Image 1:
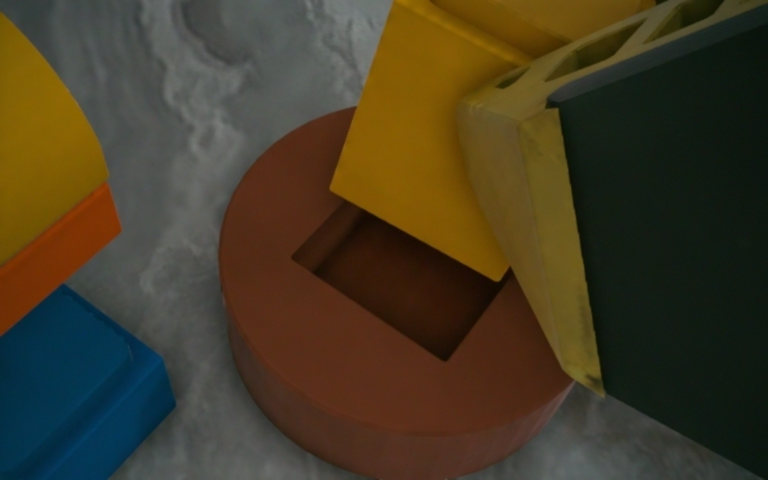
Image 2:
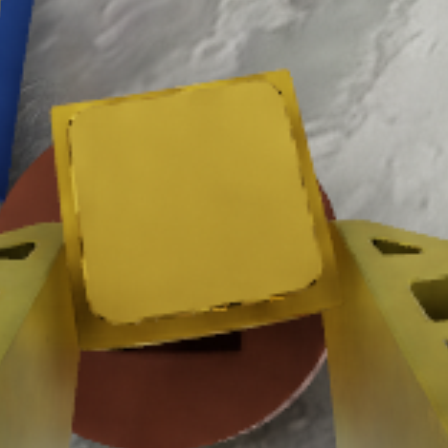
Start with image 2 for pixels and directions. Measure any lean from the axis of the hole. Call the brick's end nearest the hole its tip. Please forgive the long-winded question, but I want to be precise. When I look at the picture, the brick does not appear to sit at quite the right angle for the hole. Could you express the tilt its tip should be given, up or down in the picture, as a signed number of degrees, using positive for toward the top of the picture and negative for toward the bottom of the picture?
-6°

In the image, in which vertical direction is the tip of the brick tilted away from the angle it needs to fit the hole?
Up

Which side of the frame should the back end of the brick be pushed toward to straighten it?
Left

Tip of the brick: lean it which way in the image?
Right

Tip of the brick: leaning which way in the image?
Left

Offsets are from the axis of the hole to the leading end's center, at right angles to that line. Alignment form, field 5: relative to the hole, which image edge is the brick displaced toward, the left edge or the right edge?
Right edge

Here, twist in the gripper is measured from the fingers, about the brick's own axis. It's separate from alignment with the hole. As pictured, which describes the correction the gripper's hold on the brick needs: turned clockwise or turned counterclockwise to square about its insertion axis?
It needs to be turned clockwise.

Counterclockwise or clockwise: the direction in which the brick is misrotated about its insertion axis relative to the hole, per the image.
counterclockwise

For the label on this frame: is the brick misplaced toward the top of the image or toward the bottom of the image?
Top

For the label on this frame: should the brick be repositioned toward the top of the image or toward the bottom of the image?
Bottom

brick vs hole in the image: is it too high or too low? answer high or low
high
